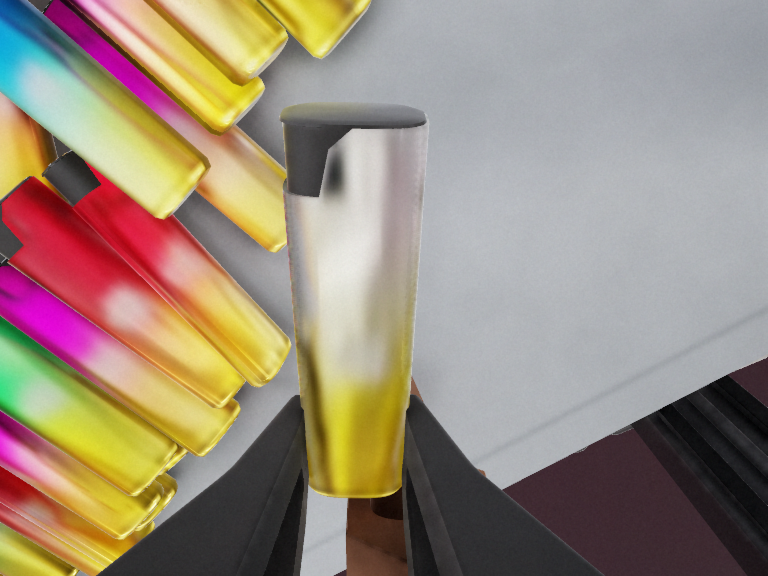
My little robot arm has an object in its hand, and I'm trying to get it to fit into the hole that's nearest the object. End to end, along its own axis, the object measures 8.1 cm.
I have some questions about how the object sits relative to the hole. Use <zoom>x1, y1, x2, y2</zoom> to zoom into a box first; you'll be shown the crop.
<zoom>170, 136, 610, 576</zoom>
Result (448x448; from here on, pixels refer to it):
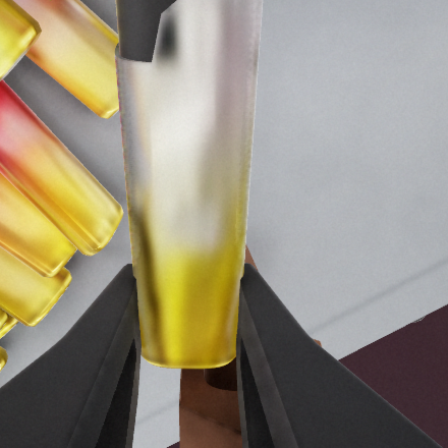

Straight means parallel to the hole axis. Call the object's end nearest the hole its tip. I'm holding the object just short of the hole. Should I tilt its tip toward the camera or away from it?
Toward the camera.

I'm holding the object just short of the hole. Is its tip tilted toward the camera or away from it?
Away from the camera.

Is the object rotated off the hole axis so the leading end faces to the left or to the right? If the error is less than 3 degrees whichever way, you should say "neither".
neither

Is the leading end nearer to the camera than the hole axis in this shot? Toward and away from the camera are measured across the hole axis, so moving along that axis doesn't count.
Yes

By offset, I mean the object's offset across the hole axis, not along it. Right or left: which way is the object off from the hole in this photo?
It's off to the left.
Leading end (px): (189, 351)
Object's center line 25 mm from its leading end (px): (188, 268)
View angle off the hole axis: 47.6 degrees
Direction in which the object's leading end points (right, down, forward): [-0.02, 0.83, 0.56]

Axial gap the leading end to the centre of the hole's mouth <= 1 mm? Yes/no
No
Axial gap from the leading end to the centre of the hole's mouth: 5 mm
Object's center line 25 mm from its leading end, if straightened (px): (188, 251)
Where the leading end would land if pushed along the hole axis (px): (189, 371)
